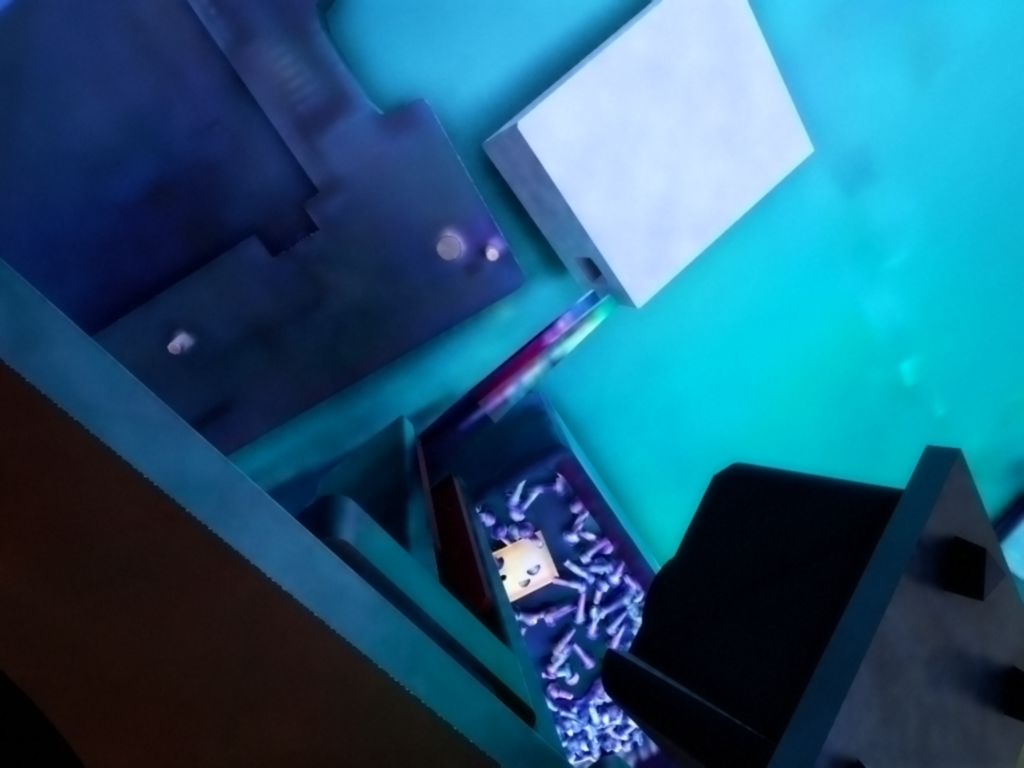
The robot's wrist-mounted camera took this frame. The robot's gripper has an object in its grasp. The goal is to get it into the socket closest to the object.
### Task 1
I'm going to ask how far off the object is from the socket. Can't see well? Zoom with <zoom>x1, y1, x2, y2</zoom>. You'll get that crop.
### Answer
<zoom>510, 220, 680, 390</zoom>
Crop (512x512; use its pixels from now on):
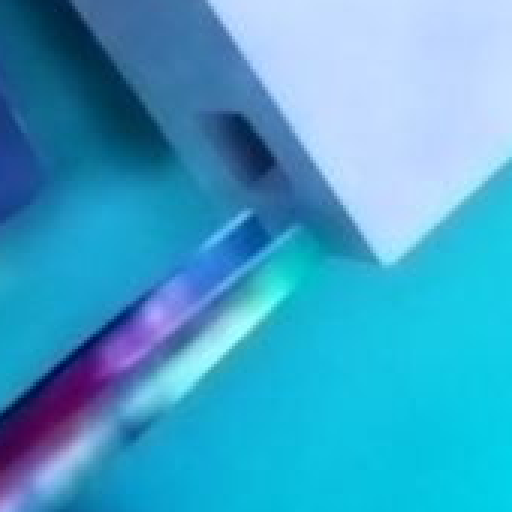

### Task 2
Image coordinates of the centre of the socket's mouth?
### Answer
(243, 153)

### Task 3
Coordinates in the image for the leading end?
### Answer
(285, 232)

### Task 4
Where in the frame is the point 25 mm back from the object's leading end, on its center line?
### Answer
(39, 456)

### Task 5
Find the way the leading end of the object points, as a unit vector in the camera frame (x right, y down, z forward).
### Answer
[0.73, -0.67, 0.11]

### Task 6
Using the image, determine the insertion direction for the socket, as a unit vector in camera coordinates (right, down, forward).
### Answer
[0.74, -0.66, 0.09]

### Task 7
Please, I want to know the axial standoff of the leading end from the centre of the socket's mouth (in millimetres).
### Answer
1.1 mm

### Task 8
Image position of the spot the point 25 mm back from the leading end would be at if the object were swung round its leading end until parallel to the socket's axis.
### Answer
(36, 454)

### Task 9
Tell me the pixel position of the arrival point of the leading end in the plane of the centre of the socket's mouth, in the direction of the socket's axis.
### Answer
(296, 222)

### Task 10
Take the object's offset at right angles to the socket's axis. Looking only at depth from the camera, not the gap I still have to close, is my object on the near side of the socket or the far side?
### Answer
It's on the far side.

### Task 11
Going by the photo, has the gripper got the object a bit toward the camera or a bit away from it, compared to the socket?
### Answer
A bit away from the camera, 1.5 mm.

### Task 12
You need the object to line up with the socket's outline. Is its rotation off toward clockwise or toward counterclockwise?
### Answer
It's off toward clockwise.

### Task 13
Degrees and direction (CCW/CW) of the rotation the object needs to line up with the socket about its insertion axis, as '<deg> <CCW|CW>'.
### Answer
6 CCW

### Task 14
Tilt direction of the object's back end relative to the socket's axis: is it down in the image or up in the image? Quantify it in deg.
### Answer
Down, 1 deg

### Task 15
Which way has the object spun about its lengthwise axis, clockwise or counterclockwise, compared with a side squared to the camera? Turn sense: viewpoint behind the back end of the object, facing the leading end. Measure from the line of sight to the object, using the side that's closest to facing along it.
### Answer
Clockwise
